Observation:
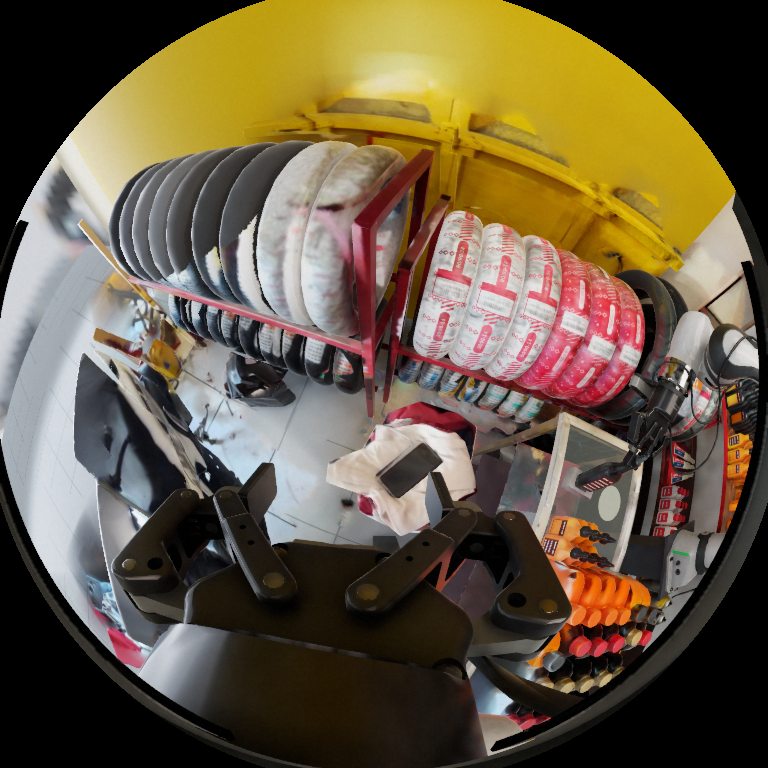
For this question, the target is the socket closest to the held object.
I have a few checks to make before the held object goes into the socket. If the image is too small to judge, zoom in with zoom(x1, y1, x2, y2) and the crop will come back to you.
zoom(550, 400, 670, 520)
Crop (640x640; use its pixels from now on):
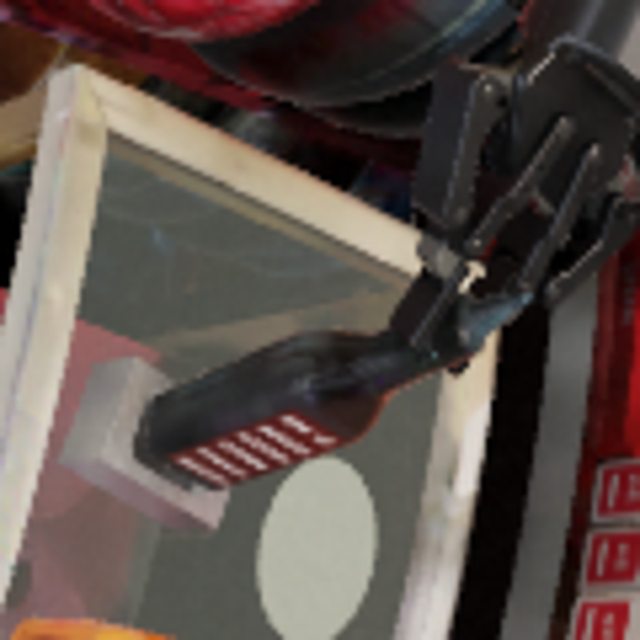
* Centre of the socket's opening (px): (179, 444)
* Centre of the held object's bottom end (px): (184, 443)
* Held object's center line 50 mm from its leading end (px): (260, 414)
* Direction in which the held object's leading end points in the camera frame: [-0.14, 0.51, 0.85]

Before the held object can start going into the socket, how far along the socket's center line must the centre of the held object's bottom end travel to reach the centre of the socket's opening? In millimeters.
Unclear at this size: probably 0 to 50 mm. A closer look would settle it.
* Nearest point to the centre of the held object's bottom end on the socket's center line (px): (184, 444)
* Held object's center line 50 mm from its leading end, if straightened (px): (255, 437)
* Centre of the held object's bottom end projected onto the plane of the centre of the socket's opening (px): (179, 444)

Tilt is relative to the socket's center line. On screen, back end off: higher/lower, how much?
Higher, 11°

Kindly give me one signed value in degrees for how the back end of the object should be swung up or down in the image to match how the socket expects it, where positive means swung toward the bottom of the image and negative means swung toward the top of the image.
+11°

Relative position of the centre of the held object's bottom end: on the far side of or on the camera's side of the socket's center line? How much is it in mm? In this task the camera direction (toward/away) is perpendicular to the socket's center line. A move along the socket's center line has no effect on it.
Hard to tell from this view: probably between 6.0 mm to the camera's side and 9.0 mm to the far side. A closer look or another angle would help.

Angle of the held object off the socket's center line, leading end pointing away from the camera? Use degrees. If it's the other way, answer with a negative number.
-6

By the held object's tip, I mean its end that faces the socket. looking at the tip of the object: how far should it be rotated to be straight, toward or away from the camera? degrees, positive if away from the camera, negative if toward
+6°

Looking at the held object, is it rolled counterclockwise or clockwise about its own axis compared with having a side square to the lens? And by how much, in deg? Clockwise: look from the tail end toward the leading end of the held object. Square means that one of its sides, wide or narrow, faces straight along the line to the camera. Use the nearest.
Clockwise, 35°
